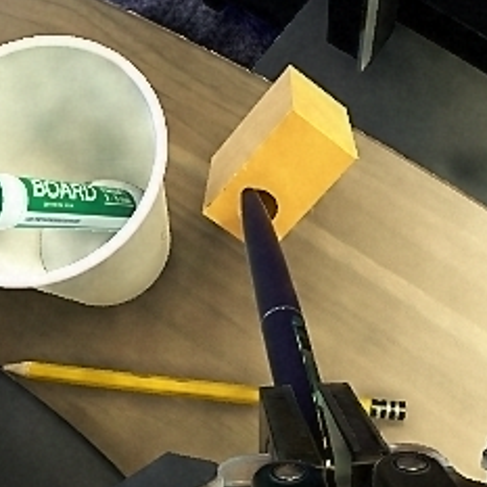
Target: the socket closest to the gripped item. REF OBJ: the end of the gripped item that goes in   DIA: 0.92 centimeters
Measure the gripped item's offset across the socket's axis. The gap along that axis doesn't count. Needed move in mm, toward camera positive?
-8.0 mm
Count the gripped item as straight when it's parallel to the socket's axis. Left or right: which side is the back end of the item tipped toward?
Right
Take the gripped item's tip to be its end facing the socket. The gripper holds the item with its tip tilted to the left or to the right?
The tip is tilted to the left.
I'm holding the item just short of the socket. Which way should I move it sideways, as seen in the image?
Right.
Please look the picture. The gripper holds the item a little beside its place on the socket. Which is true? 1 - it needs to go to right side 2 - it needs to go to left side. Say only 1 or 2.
1
